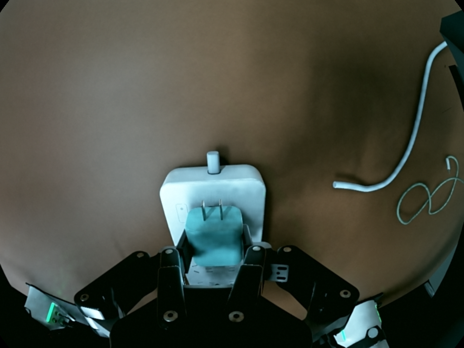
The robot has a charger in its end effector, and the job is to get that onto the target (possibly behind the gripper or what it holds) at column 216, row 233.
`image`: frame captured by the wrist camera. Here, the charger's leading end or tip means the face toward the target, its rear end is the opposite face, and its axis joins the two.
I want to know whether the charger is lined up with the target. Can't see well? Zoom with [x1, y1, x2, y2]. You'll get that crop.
[130, 100, 330, 300]
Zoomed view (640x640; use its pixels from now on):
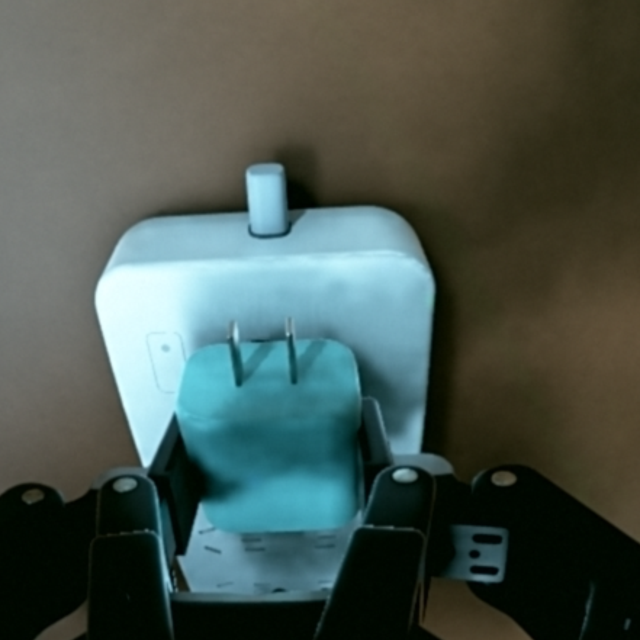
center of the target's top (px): [276, 428]
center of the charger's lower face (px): [275, 400]
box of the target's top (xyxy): [85, 253, 438, 538]
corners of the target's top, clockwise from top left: [85, 272], [438, 253], [413, 527], [167, 538]
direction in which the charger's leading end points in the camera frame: [-0.05, -0.47, 0.88]
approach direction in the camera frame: [-0.06, -0.47, 0.88]
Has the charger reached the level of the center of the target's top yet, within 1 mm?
no
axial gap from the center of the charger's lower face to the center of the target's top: 3.1 mm
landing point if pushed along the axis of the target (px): [275, 393]
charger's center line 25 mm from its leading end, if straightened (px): [275, 470]
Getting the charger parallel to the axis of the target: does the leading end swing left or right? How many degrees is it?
0°
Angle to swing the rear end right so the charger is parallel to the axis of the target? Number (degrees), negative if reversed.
0
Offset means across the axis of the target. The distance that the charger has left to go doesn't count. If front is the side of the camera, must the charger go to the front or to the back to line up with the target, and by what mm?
To the back, 13.9 mm.
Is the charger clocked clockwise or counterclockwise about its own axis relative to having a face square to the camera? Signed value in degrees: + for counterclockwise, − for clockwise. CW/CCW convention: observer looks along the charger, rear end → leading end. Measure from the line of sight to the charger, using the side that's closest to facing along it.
6
